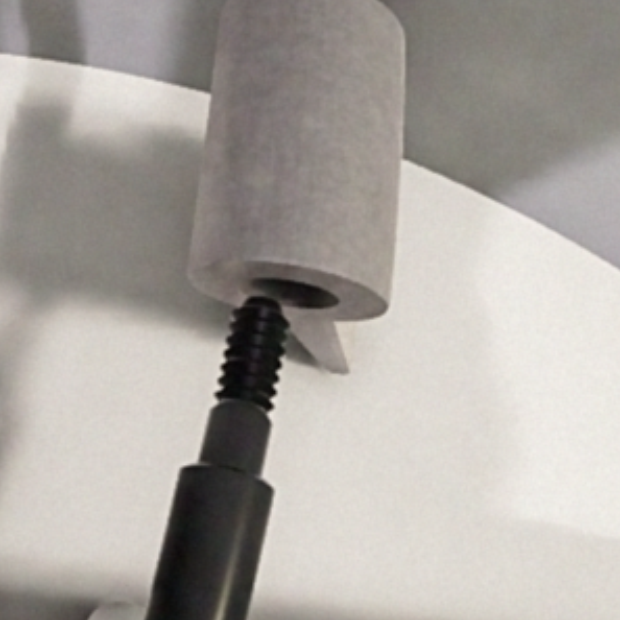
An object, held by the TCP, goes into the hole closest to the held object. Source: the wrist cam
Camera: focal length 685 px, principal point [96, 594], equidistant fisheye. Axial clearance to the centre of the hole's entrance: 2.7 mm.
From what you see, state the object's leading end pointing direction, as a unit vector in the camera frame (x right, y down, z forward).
[0.24, -0.97, 0.02]

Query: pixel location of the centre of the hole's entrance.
[288, 294]

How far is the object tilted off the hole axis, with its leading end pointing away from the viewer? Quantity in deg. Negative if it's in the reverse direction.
14

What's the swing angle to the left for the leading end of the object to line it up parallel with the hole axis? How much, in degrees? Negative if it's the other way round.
3

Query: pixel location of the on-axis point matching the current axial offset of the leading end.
[286, 312]

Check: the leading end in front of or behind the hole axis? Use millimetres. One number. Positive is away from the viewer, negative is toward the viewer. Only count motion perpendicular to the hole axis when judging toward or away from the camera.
-2.1

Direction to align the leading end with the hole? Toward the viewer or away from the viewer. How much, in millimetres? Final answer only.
Away, 2.1 mm

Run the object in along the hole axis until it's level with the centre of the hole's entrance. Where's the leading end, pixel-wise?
[265, 286]

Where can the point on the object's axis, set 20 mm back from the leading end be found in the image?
[235, 440]
